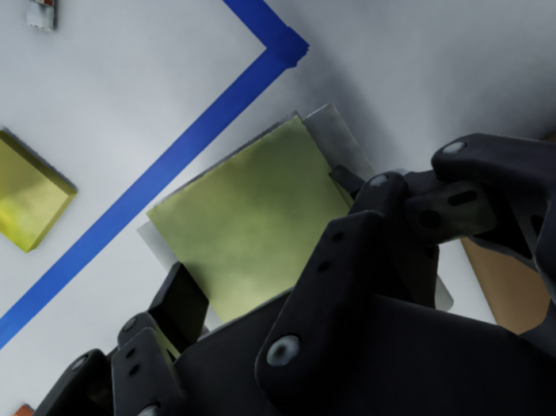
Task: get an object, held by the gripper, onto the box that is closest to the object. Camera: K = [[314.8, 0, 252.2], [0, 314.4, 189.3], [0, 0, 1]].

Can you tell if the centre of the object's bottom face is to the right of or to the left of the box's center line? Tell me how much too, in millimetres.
8.9 mm left
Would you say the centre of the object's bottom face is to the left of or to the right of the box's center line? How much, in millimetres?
8.9 mm left
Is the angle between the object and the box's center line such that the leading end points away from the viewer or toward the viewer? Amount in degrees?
0°
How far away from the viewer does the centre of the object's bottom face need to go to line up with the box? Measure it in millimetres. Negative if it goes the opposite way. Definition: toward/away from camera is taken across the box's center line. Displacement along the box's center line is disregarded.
17.8
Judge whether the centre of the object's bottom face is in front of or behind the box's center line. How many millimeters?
17.8 mm in front
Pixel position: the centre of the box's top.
(287, 266)
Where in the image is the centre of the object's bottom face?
(268, 233)
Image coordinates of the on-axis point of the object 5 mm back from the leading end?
(268, 237)
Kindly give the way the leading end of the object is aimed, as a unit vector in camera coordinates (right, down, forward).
[0.09, -0.19, 0.98]
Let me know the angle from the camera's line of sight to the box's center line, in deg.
24
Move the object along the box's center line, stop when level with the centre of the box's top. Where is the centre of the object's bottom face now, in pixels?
(268, 230)
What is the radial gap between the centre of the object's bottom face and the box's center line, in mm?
19.9
